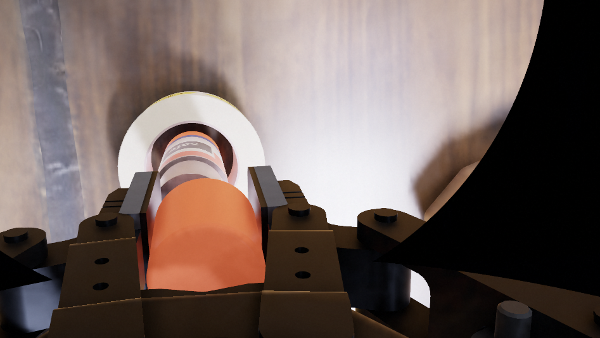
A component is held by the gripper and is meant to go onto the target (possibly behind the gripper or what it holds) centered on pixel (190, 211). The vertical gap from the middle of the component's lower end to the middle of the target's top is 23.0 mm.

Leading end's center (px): (205, 225)
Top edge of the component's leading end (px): (205, 177)
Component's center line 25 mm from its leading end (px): (206, 272)
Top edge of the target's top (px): (190, 173)
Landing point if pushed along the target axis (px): (204, 204)
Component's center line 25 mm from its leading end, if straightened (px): (207, 256)
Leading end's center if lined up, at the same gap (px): (190, 233)

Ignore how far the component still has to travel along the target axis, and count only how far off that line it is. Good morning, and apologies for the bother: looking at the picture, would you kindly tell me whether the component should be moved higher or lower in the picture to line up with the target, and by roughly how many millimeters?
Lower, by 2.1 mm

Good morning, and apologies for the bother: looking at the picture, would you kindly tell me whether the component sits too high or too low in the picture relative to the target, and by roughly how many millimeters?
Too high, by 2.1 mm

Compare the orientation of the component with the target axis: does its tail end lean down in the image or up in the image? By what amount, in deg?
Down, 9°

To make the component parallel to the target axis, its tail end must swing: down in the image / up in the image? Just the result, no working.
Up

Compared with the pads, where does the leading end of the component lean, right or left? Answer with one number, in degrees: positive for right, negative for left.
0

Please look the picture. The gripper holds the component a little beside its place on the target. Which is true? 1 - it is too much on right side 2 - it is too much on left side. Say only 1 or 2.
1

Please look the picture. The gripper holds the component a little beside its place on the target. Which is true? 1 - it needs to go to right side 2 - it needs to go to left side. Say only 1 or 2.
2
